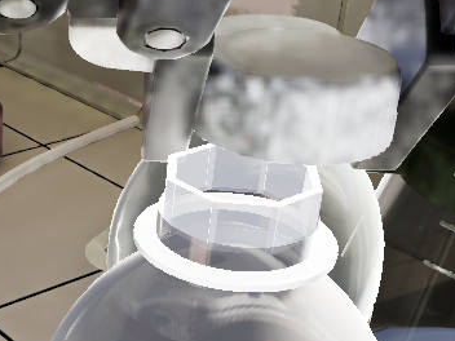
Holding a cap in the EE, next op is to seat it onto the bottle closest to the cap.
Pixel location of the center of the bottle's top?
(242, 172)
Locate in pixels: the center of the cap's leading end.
(287, 127)
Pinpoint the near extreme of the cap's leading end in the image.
(283, 165)
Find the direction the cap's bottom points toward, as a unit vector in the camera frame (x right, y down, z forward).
[-0.02, 0.86, 0.51]
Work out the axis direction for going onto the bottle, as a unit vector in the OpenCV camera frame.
[-0.02, 0.85, 0.52]
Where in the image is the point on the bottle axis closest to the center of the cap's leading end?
(248, 129)
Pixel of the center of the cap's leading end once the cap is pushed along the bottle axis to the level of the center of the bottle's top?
(280, 169)
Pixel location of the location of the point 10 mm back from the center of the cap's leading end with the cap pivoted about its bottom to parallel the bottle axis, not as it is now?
(298, 62)
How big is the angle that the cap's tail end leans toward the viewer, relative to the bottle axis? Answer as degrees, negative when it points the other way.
0
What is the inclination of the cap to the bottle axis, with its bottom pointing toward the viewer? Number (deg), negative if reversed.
0
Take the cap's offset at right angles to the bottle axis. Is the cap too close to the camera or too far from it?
Too far
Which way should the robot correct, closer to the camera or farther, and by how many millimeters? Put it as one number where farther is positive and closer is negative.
-2.6 mm
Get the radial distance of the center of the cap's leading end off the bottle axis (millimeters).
6.2 mm
